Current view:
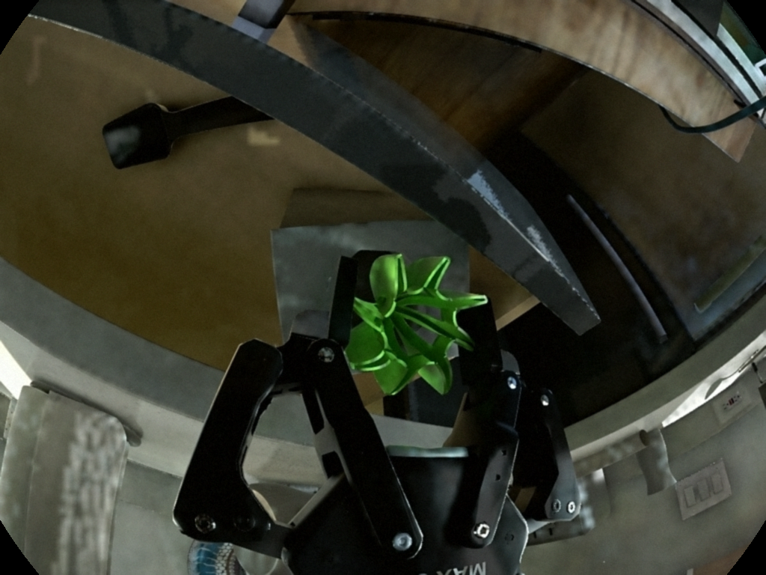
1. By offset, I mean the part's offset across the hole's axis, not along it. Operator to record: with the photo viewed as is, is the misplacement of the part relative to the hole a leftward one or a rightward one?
Rightward
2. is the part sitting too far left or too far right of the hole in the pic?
too far right
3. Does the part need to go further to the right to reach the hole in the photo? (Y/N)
N
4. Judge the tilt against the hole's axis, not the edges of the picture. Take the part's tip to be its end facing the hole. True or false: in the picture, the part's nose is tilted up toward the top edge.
False
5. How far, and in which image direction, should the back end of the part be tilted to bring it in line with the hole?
3° to the left
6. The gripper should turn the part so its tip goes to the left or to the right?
So the tip goes to the right.
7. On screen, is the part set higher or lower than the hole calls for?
lower
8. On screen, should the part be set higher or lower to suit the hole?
higher
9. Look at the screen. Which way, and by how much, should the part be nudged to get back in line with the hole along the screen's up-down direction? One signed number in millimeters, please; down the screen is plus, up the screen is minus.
-1.5 mm
